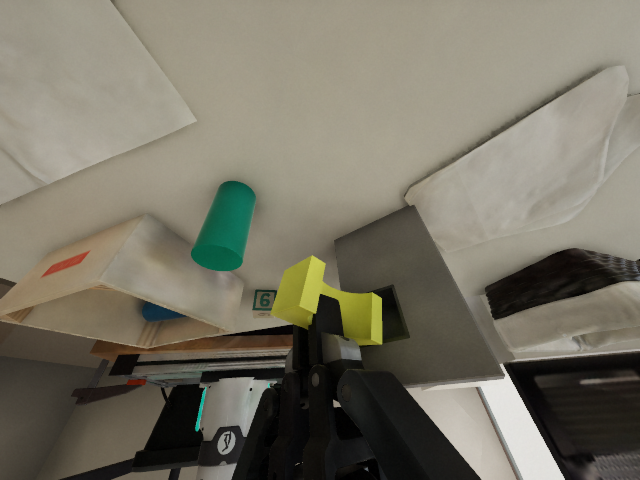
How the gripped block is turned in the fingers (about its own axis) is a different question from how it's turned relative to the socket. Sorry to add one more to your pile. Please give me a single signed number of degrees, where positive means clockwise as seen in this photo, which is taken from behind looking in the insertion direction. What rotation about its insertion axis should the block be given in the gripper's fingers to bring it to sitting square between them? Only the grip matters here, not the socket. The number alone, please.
-11
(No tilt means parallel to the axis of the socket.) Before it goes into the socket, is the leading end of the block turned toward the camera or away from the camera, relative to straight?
toward
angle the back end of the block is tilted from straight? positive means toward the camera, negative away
-17°
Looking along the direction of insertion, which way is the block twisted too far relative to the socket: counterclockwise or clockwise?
clockwise
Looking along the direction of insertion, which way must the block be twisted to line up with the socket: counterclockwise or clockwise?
counterclockwise
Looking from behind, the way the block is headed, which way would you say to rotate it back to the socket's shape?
Counterclockwise.
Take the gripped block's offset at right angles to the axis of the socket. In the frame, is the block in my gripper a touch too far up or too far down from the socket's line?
down
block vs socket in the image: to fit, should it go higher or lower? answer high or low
high
